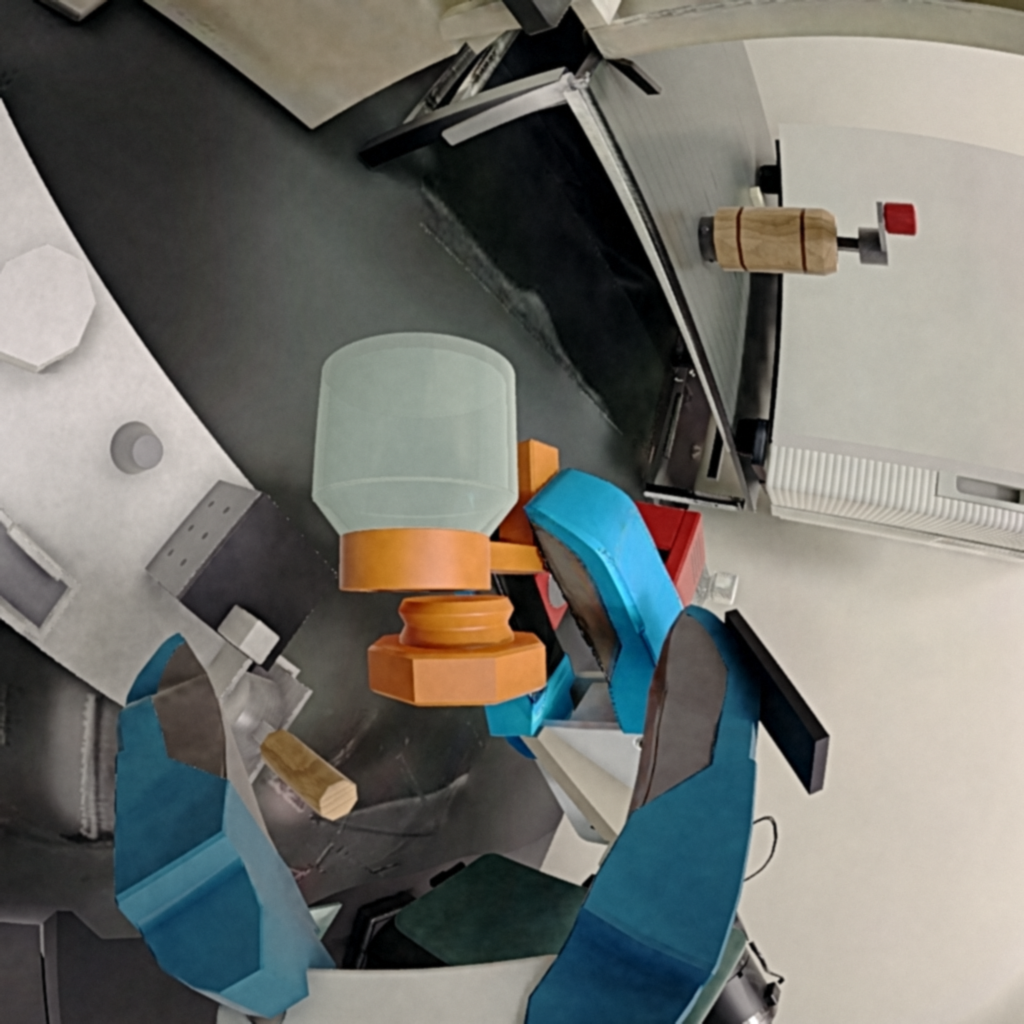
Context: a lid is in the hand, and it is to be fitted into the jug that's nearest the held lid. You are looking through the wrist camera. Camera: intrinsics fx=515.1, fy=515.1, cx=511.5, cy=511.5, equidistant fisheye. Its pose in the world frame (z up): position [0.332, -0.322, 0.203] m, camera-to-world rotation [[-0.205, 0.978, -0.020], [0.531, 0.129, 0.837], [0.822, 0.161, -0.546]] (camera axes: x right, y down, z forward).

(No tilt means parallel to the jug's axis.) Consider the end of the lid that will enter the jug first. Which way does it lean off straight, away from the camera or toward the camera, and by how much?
Toward the camera, 4°

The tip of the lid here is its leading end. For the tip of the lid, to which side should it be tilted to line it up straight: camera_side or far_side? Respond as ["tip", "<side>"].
["tip", "far_side"]

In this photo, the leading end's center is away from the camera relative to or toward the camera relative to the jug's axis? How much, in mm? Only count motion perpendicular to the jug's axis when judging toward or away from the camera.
Hard to tell from this view: somewhere between 23.0 mm toward and 2.0 mm away. A closer look or another angle would help.

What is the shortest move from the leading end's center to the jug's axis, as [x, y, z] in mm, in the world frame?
[2.5, -5.4, -9.1]

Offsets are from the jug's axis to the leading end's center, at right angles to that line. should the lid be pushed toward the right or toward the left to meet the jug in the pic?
toward the left

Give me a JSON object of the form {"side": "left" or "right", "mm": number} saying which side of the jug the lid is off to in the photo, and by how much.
{"side": "right", "mm": 10.7}

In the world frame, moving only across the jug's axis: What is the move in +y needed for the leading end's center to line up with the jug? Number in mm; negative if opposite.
-5.4

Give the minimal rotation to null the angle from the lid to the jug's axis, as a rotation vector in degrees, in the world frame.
[1, -2, -3]

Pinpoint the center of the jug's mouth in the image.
(415, 590)

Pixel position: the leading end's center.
(455, 598)

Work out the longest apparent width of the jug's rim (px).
118 px

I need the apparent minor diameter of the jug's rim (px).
3 px

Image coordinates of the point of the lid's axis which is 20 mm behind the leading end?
(458, 673)

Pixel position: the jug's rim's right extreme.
(474, 589)

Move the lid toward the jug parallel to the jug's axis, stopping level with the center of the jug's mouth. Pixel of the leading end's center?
(455, 589)
